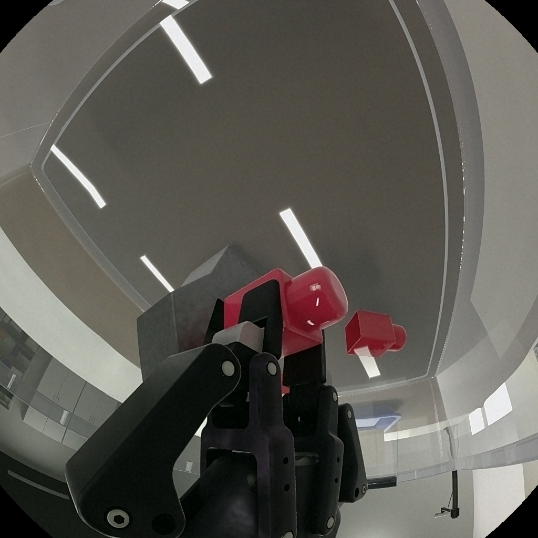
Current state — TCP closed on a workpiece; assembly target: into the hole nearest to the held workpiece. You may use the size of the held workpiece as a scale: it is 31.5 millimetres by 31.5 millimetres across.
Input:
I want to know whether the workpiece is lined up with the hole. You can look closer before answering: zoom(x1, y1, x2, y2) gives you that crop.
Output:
zoom(150, 230, 360, 440)
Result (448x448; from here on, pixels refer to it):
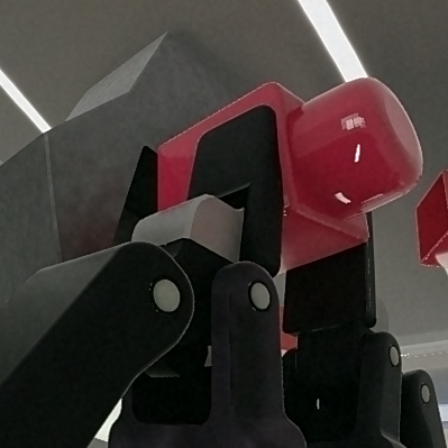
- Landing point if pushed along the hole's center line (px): [164, 232]

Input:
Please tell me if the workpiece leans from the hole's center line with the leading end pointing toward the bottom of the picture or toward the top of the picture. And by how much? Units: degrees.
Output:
2 degrees down

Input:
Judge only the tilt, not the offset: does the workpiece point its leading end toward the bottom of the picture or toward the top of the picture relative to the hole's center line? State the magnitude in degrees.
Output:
2 degrees down

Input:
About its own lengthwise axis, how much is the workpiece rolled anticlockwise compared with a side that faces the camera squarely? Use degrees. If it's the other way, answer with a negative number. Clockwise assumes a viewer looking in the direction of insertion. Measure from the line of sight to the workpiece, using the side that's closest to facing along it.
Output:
-31

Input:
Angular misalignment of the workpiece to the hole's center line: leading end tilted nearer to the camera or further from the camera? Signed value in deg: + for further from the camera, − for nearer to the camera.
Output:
-2

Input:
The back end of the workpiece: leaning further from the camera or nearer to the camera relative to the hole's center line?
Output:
Further
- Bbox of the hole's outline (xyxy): [111, 143, 224, 302]
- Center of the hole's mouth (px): [174, 223]

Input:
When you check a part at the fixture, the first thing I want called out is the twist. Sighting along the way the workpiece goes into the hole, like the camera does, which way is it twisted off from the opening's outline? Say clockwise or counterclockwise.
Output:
counterclockwise

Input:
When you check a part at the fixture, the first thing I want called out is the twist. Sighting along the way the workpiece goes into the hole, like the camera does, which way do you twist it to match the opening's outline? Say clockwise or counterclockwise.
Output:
clockwise
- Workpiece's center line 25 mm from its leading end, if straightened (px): [280, 187]
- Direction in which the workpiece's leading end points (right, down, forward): [-0.76, 0.46, 0.46]
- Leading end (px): [203, 217]
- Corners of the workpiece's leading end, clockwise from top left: [157, 144], [238, 182], [248, 285], [158, 263]

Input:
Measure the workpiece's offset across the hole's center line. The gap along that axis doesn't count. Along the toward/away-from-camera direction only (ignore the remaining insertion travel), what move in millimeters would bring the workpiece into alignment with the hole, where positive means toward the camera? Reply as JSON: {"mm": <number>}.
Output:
{"mm": -5.0}

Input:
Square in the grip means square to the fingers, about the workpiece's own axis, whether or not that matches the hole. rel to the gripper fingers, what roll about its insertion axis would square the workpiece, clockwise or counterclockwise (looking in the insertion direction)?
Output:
clockwise

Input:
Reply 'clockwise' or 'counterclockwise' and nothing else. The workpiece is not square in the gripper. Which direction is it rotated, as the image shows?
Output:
counterclockwise
